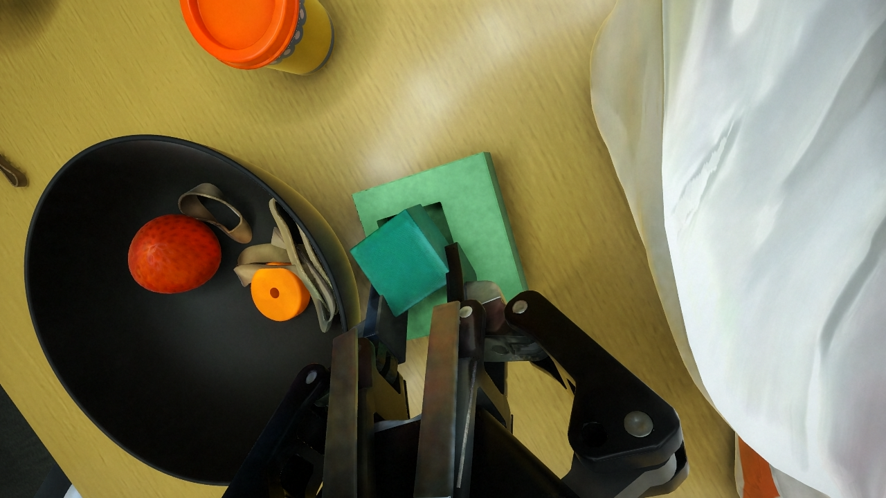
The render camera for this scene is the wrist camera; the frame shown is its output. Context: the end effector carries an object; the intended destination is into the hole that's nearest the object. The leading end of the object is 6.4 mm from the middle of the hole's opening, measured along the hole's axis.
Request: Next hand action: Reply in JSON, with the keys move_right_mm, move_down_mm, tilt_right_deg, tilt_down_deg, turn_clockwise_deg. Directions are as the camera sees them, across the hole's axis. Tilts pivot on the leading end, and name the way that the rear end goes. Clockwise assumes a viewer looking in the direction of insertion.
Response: {"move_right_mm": -0.2, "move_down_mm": -0.5, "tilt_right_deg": 0, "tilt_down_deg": 0, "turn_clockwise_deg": 18}

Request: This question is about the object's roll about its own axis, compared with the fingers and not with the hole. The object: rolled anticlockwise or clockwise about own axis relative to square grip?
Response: anticlockwise
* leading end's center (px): x=416, y=252
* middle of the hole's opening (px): x=419, y=248
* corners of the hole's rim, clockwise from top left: x=375, y=220, x=441, y=201, x=464, y=276, x=399, y=292
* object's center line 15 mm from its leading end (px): x=406, y=260
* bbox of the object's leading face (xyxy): [369, 202, 464, 299]
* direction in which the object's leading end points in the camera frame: [0.21, -0.22, 0.95]
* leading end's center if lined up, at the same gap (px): x=415, y=251
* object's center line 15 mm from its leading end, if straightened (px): x=406, y=260
